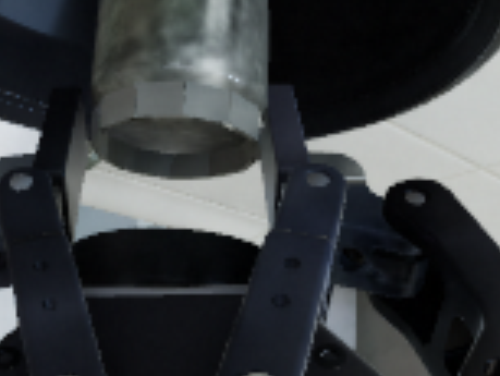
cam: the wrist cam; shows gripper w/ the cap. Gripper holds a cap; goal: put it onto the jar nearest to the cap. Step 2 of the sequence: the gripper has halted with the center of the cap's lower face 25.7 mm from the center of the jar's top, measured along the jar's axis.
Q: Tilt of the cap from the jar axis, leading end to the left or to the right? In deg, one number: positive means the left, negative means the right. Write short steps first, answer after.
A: Leading end at (171, 260)
10 mm back along its center line: (168, 306)
If it were straight, that would be at (168, 306)
The difference has a component of 0.4 px to the right
At about 4.77 px/mm, that's 0.4 / 4.77 = 0.1 mm
Its back end leans asin(0.1 / 10) = 1° that way, so its leading end points to the left
Final answer: 1
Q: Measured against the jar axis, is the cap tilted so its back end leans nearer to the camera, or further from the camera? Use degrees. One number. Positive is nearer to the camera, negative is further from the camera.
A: 2
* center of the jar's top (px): (176, 150)
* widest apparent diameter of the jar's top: 171 px
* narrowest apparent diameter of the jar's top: 65 px
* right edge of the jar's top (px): (262, 156)
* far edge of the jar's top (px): (174, 180)
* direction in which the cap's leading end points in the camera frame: [0.07, -0.96, 0.28]
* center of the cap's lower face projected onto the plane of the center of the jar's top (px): (177, 148)
